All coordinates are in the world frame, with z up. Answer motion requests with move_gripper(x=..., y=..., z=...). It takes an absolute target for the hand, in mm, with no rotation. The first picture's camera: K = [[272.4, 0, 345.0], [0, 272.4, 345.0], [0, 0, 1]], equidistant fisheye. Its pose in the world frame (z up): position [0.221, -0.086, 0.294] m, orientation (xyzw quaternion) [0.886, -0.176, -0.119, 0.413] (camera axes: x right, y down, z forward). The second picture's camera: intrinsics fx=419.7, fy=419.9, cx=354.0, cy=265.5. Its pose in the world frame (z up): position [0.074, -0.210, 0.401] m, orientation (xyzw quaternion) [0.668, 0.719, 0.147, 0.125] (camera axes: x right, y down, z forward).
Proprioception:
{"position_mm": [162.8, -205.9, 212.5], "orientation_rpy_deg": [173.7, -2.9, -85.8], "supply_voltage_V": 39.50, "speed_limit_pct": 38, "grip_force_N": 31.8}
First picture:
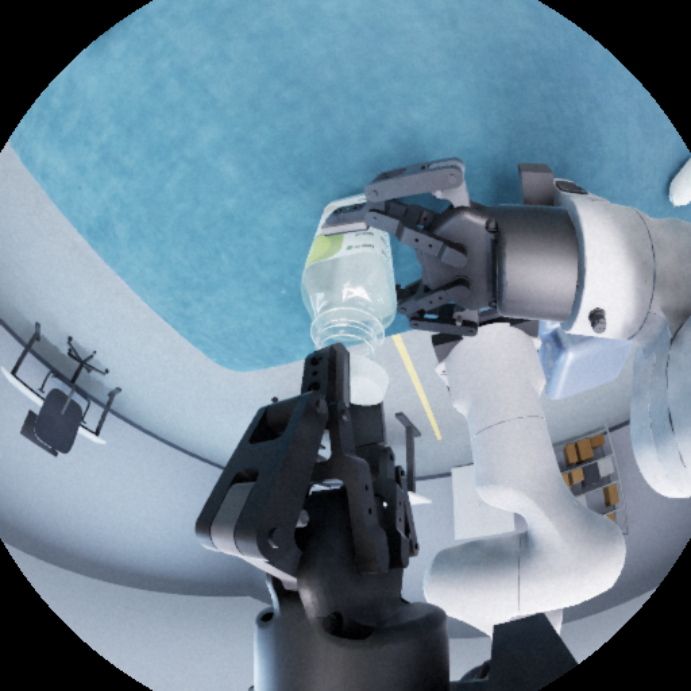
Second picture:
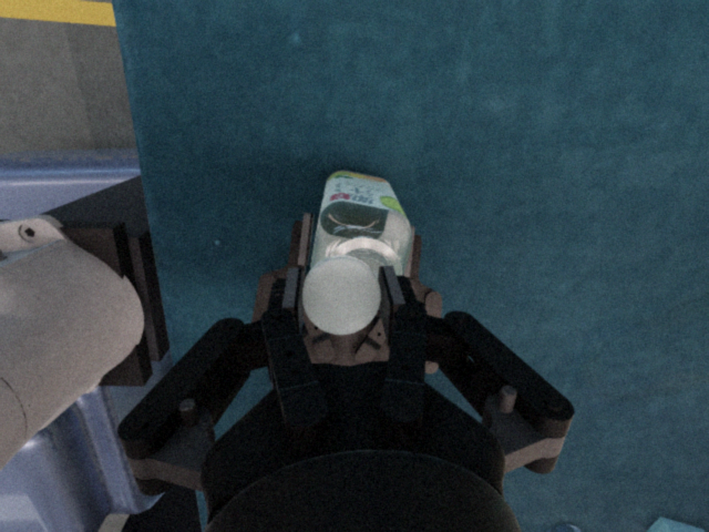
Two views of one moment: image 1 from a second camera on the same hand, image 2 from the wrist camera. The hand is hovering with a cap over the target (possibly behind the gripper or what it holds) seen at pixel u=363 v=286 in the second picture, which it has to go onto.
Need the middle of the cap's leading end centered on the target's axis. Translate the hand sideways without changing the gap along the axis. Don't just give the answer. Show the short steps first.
Now at [162.8, -205.9, 212.5]
Move by [-1.8, 11.8, 0.0]
x: 162.8 - 1.8 = 161.0
y: -205.9 + 11.8 = -194.1
z: 212.5 + 0.0 = 212.5
Answer: move_gripper(x=161.0, y=-194.1, z=212.5)
